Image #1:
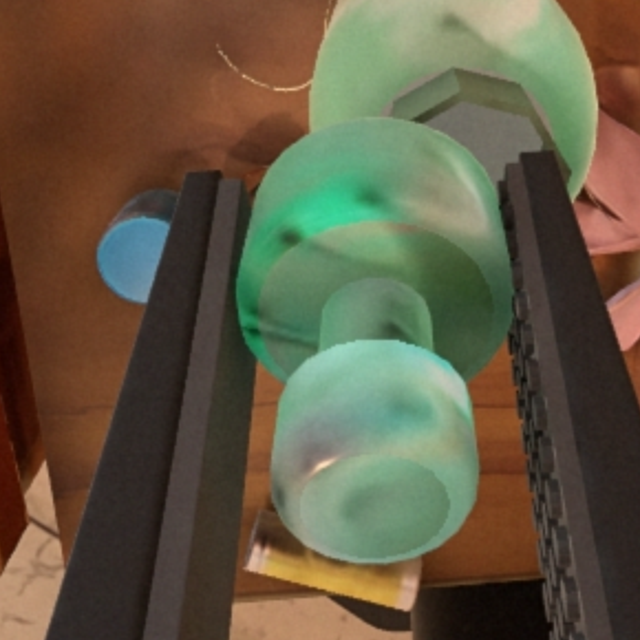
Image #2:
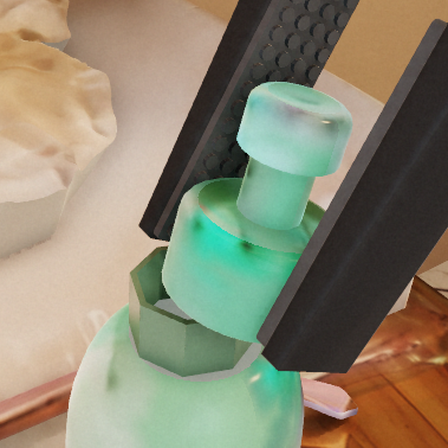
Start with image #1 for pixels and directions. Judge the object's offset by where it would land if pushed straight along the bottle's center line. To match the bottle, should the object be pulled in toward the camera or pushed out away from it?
Pulled in

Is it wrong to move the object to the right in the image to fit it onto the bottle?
No

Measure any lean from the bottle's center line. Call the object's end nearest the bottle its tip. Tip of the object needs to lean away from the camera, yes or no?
Yes

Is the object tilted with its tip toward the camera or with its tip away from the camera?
It's tilted 12.8° with its tip toward the camera.

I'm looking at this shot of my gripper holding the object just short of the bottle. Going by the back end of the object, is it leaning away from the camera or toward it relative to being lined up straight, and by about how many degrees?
Away from the camera, 12.8°
